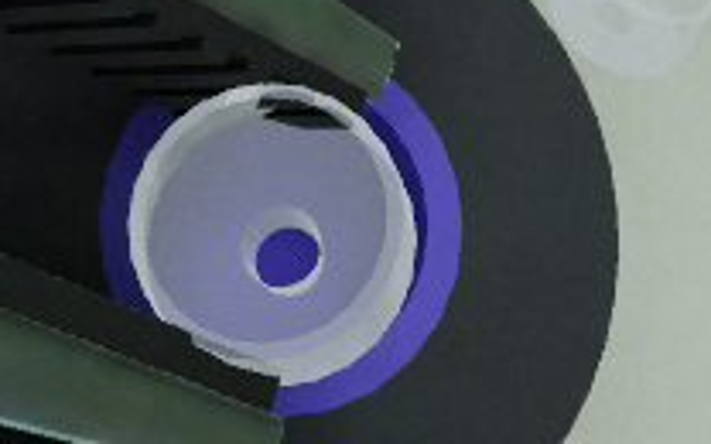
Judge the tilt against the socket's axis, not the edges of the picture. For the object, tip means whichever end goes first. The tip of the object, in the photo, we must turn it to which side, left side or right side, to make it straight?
left
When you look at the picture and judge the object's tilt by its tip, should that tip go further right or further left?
The tip should go further left.
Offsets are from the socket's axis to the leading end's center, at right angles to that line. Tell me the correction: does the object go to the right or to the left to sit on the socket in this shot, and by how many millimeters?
To the right, 2 millimeters
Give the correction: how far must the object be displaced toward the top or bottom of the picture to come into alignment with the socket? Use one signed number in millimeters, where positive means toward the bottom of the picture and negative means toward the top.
-4 mm
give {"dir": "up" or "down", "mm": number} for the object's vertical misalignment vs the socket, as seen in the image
{"dir": "down", "mm": 4}
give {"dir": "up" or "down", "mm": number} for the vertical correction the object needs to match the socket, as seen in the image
{"dir": "up", "mm": 4}
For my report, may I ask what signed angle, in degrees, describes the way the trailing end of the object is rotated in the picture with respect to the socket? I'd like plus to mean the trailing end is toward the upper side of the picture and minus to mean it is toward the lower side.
+5.0°
